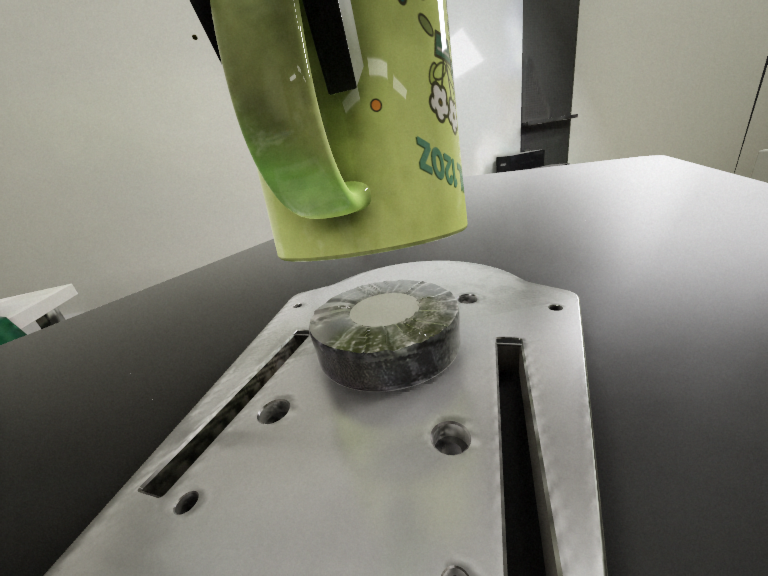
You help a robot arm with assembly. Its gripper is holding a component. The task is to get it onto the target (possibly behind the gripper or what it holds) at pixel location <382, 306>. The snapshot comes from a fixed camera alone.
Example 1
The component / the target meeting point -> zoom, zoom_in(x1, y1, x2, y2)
zoom_in(140, 0, 590, 450)
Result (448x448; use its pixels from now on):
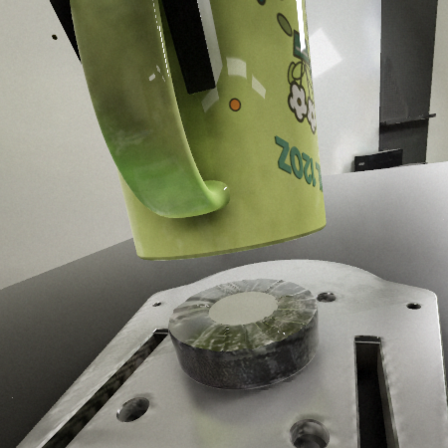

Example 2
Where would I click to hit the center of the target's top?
(241, 305)

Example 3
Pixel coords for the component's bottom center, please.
(232, 239)

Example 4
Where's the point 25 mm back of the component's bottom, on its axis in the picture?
(222, 183)

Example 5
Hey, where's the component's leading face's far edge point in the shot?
(230, 231)

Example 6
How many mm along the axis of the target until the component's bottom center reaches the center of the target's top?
31.0 mm

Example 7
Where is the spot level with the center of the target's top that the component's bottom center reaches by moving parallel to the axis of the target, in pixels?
(242, 297)

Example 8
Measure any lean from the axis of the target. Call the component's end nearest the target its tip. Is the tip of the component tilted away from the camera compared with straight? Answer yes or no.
no

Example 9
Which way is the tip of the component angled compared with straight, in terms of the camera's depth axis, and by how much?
Toward the camera, 8°

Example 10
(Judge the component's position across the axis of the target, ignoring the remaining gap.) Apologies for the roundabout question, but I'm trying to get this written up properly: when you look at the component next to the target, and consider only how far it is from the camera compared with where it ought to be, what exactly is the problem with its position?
It's too far from the camera

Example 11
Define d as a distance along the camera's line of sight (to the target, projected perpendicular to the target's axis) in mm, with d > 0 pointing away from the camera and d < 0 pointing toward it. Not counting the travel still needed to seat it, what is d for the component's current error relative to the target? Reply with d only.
8.4
